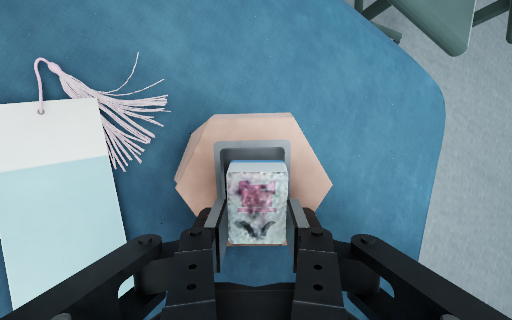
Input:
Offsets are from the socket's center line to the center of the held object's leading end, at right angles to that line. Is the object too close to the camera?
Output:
No.
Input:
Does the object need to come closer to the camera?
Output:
Yes.
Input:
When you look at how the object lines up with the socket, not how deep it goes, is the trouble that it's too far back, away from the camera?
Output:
Yes
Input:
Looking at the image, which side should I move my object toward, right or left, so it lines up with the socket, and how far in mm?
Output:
Left, 2.7 mm
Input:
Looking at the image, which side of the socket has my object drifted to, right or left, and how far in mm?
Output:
Right, 2.7 mm
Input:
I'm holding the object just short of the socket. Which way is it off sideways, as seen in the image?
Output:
Right.
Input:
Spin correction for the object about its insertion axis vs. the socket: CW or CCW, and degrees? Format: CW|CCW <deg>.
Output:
CCW 2
